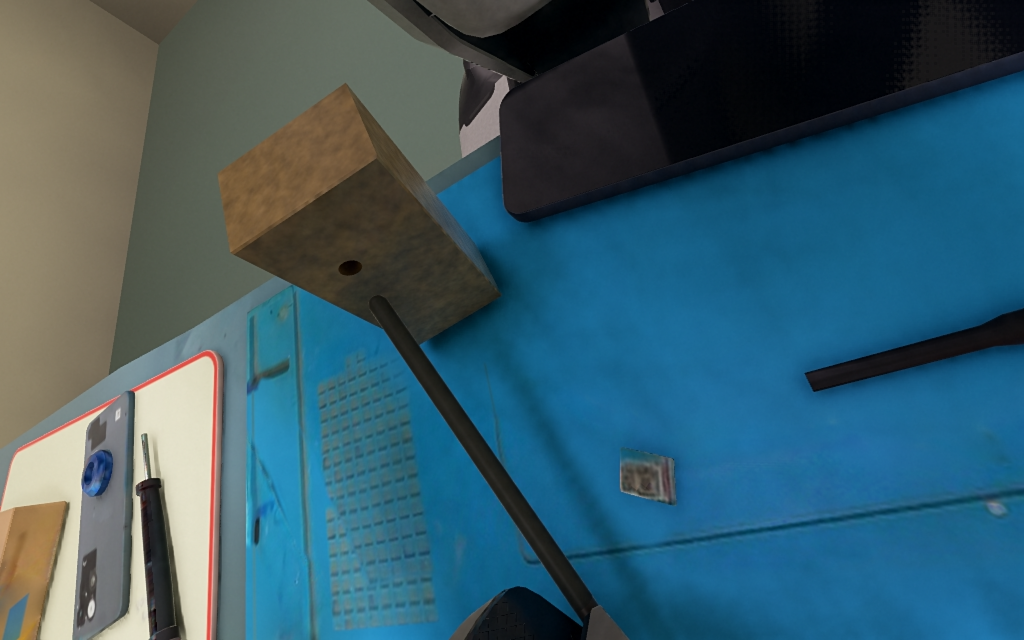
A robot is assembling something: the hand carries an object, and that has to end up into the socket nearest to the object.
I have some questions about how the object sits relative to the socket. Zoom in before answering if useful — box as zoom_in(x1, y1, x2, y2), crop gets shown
zoom_in(300, 250, 450, 400)
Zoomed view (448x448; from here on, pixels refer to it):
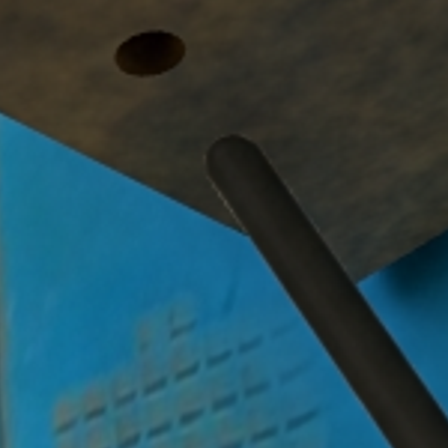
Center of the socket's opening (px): (150, 54)
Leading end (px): (220, 141)
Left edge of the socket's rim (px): (115, 63)
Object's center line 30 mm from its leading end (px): (371, 362)
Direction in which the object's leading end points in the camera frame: [-0.60, -0.78, 0.21]
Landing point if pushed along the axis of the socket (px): (199, 80)
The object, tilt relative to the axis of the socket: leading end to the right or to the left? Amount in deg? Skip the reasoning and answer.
Left, 14°
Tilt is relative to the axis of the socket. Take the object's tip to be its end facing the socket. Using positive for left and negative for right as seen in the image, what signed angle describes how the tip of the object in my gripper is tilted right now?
14°
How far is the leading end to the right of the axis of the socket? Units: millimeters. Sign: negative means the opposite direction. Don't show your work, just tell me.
3.9
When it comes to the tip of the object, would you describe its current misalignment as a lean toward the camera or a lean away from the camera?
Toward
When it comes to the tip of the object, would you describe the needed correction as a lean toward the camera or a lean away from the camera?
Away
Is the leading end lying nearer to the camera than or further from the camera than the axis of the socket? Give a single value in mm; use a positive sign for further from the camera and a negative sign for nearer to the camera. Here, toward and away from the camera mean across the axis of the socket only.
6.4
